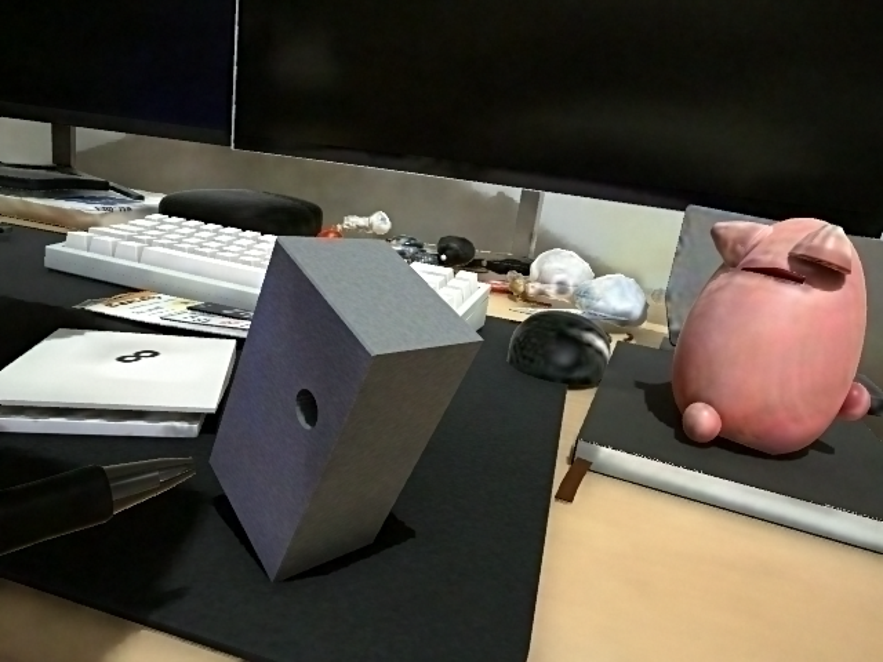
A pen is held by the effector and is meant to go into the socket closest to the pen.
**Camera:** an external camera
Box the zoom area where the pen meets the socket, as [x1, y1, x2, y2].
[50, 250, 420, 620]
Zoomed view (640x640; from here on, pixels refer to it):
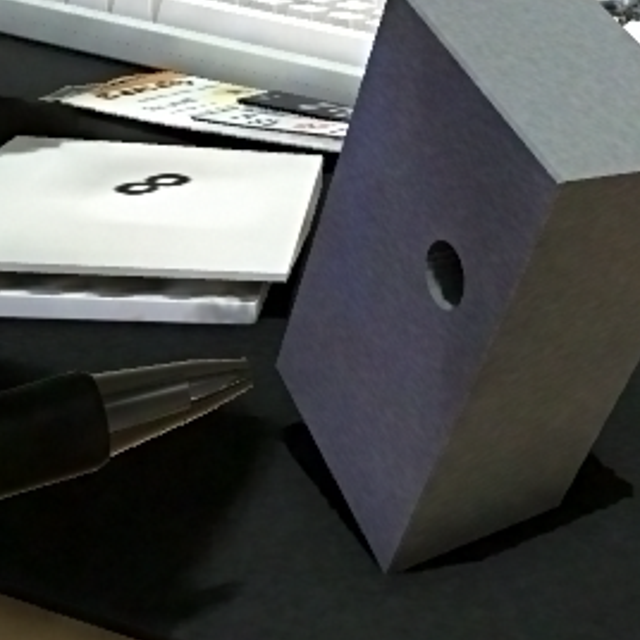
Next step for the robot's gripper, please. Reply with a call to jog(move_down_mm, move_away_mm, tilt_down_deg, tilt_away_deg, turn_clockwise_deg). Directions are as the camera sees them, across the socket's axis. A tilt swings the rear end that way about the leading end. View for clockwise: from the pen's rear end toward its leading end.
jog(-7.0, -7.3, -3, -3, 0)
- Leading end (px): (247, 373)
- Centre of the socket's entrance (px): (444, 275)
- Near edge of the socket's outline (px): (463, 270)
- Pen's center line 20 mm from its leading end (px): (65, 425)
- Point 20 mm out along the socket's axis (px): (303, 302)
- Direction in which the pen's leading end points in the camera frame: [0.73, -0.14, 0.67]
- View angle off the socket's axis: 59°
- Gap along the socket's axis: 25.2 mm
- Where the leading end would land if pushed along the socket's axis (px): (427, 330)
